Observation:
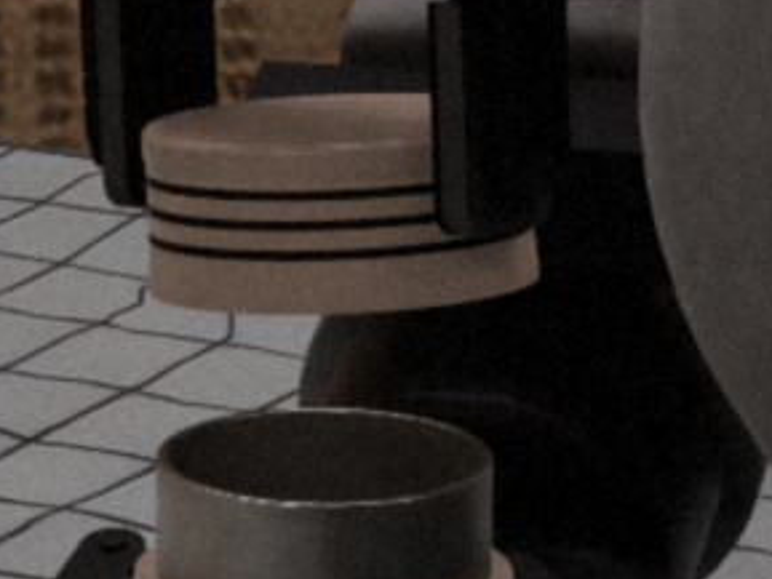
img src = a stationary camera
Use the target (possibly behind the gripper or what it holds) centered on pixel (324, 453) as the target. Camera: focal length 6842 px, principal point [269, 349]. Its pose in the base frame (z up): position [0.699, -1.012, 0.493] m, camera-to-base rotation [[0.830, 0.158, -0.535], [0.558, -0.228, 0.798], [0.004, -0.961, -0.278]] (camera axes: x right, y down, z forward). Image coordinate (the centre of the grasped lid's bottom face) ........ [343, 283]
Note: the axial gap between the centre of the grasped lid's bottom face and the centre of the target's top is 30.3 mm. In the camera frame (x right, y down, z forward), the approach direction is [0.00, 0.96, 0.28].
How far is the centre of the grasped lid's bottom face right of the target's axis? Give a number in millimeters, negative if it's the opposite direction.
2.9

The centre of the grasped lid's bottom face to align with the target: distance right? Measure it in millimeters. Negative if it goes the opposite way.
-2.9

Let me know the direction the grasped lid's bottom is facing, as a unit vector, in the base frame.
[0.10, -0.07, -0.99]

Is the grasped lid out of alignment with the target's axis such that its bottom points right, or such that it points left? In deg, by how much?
3° right

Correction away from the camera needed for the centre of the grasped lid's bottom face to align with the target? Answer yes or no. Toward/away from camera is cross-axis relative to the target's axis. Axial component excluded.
yes

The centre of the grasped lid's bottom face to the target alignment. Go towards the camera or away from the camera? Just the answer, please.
away

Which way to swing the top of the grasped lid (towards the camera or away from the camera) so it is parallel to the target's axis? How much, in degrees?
7° towards

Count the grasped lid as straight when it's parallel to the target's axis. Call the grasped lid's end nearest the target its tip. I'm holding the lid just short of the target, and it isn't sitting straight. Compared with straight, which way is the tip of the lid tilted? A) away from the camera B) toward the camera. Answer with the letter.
B

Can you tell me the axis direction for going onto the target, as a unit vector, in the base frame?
[0.00, 0.00, -1.00]

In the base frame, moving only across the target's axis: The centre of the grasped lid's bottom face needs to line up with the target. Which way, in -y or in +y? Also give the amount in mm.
2.5 mm +y

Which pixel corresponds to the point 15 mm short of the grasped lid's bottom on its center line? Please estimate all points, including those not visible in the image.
[339, 191]

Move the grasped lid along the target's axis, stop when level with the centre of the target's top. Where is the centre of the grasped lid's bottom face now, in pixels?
[342, 462]

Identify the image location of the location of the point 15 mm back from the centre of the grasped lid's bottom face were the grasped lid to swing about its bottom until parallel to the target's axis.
[344, 193]
